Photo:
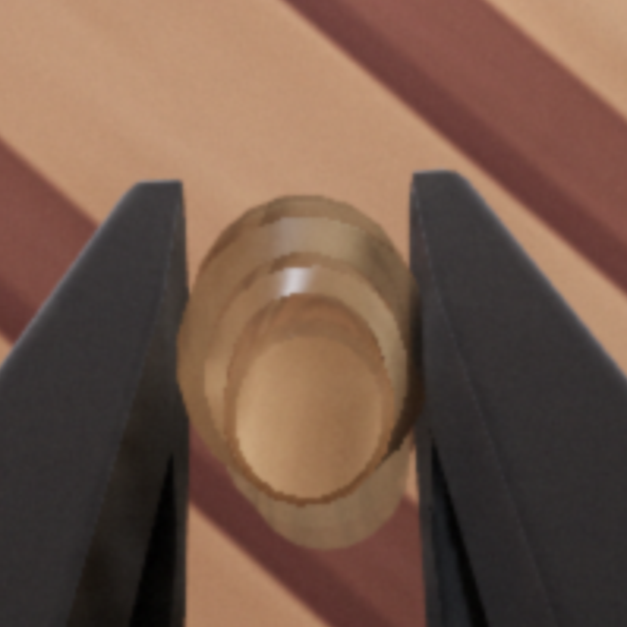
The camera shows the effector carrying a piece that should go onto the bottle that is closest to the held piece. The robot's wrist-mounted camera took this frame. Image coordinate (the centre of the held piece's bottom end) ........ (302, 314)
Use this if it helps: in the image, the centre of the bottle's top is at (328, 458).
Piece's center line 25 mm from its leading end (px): (306, 398)
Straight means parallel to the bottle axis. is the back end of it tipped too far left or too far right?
left
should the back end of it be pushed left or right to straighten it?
right
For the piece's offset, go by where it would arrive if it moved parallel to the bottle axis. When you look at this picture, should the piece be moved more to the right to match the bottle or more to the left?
right
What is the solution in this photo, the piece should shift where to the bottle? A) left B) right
B
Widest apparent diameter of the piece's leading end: 243 px
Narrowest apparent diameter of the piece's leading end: 224 px
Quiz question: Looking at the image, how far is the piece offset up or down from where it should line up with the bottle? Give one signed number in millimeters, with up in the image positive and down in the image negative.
+9.3 mm
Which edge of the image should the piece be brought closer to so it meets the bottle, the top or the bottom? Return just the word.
bottom
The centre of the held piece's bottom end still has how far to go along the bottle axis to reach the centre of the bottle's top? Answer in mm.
Can't tell exactly from nearly end-on: roughly 0 to 12 mm. A side view would settle it.
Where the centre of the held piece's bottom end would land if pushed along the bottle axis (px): (299, 300)
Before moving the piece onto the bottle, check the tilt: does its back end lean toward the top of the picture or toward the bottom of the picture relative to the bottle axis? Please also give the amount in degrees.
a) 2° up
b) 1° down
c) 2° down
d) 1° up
a
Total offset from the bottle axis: 9.5 mm
